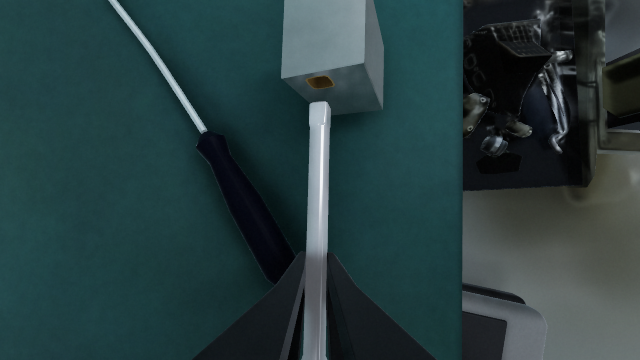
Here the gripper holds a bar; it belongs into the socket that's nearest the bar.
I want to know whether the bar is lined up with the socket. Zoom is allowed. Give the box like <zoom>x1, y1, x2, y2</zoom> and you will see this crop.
<zoom>250, 40, 390, 180</zoom>
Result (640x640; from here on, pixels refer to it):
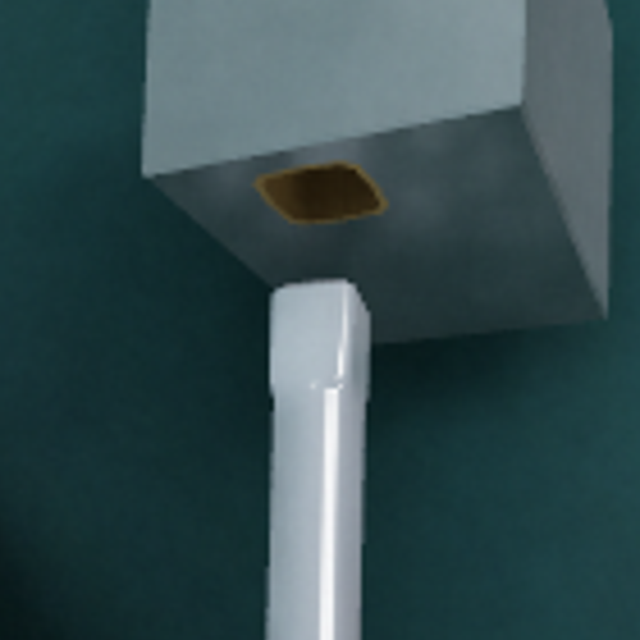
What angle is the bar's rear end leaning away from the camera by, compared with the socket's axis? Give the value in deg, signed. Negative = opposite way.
-4.1
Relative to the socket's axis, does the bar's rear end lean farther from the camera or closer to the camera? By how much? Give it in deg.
closer, 4.1°
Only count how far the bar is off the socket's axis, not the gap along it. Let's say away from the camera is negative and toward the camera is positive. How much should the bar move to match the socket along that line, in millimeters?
+8.2 mm
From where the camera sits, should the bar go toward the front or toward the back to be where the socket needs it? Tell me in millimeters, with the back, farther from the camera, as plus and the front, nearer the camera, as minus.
-8.2 mm
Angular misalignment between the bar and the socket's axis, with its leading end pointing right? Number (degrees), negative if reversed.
-0.5
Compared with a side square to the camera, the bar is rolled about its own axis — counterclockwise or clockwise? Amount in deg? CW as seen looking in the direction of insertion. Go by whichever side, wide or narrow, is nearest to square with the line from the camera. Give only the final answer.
counterclockwise, 15.9°
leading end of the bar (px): (321, 296)
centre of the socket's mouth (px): (322, 195)
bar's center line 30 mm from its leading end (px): (315, 557)
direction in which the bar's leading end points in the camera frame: [0.02, -0.99, 0.13]
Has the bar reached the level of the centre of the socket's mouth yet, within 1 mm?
no
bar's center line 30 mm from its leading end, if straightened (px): (313, 561)
